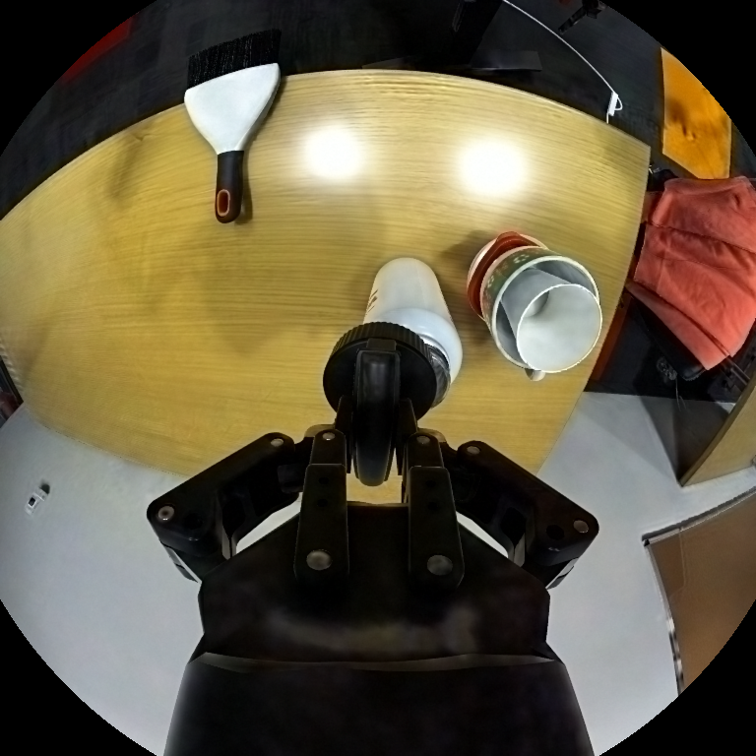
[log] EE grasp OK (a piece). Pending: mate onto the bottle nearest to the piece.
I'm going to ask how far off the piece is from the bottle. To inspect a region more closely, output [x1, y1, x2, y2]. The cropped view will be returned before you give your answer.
[220, 200, 480, 460]
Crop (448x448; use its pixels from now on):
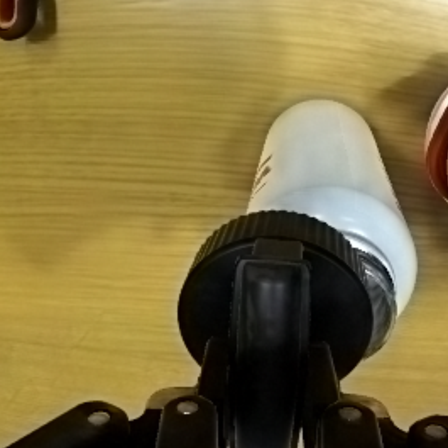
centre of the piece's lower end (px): x=278, y=292
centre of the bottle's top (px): x=330, y=319
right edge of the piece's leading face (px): x=368, y=294
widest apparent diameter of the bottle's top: 133 px
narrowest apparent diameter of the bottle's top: 107 px
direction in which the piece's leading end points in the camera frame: [0.07, -0.56, 0.83]
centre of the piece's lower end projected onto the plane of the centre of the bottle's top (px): x=281, y=265
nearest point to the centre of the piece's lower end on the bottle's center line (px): x=331, y=348
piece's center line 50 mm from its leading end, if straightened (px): x=268, y=384

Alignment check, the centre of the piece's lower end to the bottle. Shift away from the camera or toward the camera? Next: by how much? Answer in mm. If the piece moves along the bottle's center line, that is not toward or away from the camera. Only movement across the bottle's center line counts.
away, 26.9 mm

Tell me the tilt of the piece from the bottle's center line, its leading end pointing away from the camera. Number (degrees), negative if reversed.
1

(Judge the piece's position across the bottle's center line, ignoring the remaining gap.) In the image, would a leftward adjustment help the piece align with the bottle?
No
